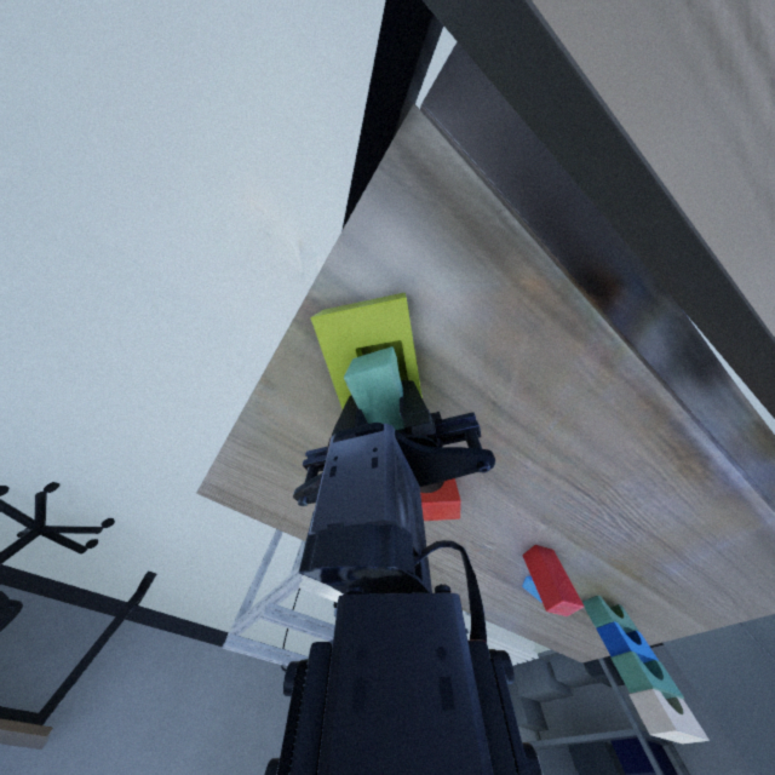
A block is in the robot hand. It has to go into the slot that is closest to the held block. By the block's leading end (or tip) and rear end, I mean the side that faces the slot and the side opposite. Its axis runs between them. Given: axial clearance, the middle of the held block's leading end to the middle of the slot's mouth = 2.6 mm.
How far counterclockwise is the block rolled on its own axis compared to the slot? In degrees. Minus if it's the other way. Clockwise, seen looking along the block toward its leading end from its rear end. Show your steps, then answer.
Across its leading end, its midline runs from [368, 395] to [406, 384]
Matched to the slot, that would run from [368, 393] to [407, 387]
So it's rolled about 8° counterclockwise
So: +8
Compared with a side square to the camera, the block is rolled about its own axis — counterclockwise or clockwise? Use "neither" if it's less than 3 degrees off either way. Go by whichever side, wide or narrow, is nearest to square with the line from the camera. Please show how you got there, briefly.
Across its leading end, its midline runs from [368, 395] to [406, 384]
Square to the camera, that would run from [367, 387] to [407, 392]
So it's rolled about 25° counterclockwise
So: Counterclockwise
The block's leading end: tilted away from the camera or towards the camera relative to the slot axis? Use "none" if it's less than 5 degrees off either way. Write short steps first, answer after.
If it were straight, the block would be seen about 28° from end-on
It's seen about 30° from end-on
Its rear end leans 30 - 28 = 2° away from the camera, so its leading end points towards the camera
So: none
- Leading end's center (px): [387, 390]
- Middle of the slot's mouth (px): [387, 386]
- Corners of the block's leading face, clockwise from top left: [352, 358], [392, 345], [418, 418], [382, 427]
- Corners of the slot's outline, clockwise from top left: [354, 348], [401, 339], [415, 418], [376, 424]
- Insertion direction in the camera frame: [0.04, -0.46, 0.89]
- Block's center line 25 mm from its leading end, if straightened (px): [385, 408]
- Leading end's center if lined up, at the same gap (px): [387, 387]
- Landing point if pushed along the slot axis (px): [387, 388]
